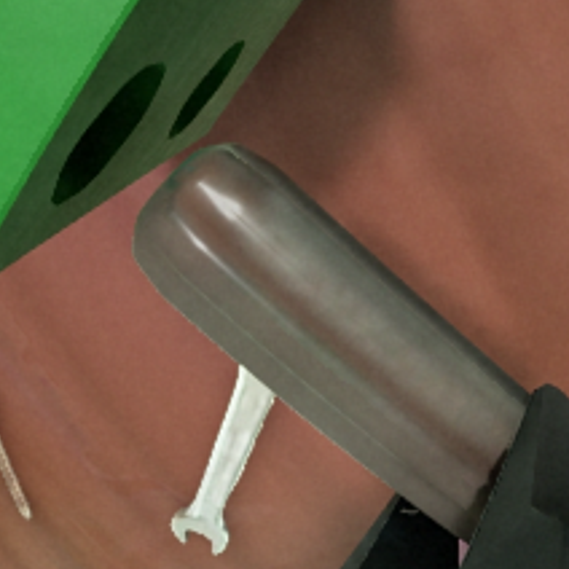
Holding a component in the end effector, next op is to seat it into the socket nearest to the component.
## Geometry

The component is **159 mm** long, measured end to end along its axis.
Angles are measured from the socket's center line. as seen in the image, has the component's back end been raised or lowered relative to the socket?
it's been lowered.

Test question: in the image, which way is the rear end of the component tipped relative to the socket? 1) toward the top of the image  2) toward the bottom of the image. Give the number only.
2

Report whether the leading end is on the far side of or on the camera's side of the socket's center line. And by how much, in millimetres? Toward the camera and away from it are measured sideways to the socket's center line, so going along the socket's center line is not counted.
Camera's side, 0.5 mm

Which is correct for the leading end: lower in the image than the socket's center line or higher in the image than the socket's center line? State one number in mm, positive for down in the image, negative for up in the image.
0.3
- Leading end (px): (168, 183)
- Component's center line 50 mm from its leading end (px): (476, 452)
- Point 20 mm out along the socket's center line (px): (241, 235)
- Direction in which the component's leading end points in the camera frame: [-0.74, -0.67, 0.03]
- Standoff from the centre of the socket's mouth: 9.4 mm
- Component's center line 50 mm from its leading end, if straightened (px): (498, 419)
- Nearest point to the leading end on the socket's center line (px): (170, 181)
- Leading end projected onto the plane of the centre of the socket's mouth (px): (107, 135)
